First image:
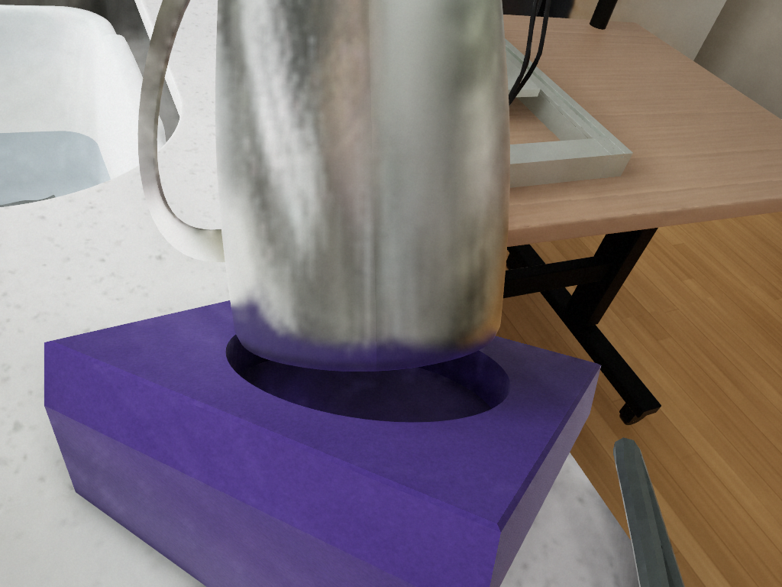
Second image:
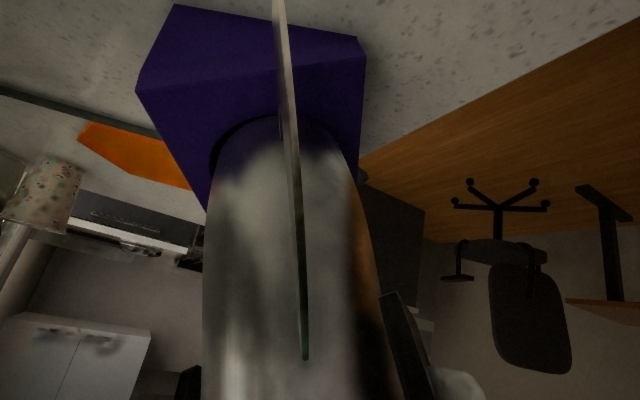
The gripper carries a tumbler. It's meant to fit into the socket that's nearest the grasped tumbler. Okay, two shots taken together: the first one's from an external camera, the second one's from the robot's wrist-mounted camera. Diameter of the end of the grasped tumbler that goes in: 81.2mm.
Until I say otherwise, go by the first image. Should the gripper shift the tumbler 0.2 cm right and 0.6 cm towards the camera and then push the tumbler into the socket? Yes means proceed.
No. Swing the tumbler's tail end 9° right, pivoting on its leading end. Then make that move, and guide it straight in.
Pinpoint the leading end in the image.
(368,330)
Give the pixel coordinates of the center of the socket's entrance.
(370,357)
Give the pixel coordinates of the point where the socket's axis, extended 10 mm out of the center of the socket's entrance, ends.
(374,326)
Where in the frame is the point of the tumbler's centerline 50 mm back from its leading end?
(364,164)
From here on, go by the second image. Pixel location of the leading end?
(282,168)
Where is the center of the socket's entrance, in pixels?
(275,167)
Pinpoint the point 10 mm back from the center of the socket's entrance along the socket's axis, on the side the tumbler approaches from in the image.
(277,178)
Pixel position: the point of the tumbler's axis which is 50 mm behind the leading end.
(287,226)
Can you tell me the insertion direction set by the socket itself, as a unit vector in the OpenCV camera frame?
[-0.21, -0.77, 0.60]
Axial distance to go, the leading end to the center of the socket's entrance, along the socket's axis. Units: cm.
0.6 cm
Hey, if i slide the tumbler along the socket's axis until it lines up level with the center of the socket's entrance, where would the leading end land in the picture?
(280,162)
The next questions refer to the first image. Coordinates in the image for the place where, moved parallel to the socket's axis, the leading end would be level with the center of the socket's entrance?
(366,350)
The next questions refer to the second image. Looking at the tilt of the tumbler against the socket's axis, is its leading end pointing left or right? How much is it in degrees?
Right, 3°
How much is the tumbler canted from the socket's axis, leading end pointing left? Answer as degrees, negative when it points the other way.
-3
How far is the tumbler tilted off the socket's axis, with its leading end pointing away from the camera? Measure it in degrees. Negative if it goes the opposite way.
8
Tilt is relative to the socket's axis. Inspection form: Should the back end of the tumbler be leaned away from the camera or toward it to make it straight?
The back end should be leaned 8° away from the camera.
